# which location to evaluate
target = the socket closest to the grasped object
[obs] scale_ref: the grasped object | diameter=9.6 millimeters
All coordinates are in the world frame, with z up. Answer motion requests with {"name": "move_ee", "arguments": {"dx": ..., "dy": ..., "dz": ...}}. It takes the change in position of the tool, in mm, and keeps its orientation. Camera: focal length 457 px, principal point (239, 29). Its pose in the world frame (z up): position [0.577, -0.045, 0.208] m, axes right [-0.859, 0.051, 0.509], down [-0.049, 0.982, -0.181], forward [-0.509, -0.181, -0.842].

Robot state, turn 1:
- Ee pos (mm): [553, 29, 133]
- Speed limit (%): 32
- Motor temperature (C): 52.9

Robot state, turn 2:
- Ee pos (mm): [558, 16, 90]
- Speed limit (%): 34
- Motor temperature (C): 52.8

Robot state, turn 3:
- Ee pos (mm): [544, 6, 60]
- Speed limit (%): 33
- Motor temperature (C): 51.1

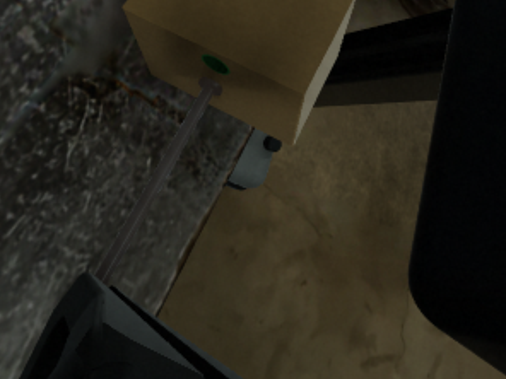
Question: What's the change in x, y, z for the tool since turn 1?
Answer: [-9, -23, -73]

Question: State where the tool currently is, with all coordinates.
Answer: [544, 6, 60]
